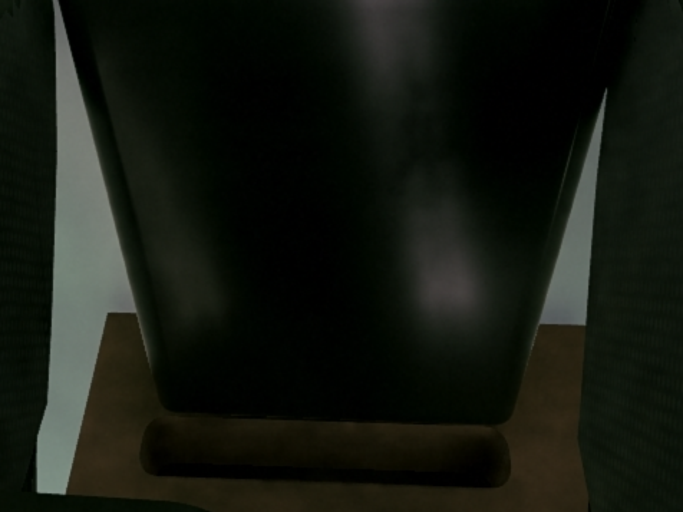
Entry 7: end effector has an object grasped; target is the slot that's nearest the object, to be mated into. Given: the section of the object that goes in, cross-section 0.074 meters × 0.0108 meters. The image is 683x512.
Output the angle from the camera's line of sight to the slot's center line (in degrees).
32 degrees
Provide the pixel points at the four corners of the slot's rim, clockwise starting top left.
[146, 415], [506, 427], [514, 488], [135, 475]
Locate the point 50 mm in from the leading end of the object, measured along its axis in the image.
[335, 235]
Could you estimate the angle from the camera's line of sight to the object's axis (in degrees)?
35 degrees
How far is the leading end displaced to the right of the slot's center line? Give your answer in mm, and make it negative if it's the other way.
1.7
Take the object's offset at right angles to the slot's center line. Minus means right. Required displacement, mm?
1.7 mm
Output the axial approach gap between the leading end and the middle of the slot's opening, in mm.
6.2 mm
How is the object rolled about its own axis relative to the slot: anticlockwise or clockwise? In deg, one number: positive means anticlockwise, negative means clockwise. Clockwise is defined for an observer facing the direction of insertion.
-1
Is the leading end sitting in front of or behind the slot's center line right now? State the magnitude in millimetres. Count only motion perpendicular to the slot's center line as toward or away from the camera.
behind, 7.5 mm
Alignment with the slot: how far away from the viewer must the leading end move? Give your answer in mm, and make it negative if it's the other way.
-7.5
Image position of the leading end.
[333, 405]
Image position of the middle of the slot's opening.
[323, 450]
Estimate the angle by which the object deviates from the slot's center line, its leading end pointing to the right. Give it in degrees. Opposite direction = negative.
1
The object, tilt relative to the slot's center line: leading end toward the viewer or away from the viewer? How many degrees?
0 degrees
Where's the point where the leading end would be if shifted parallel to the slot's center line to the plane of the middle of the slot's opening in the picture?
[332, 421]
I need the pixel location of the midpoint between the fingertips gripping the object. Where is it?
[336, 40]
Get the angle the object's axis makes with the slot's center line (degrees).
1 degree
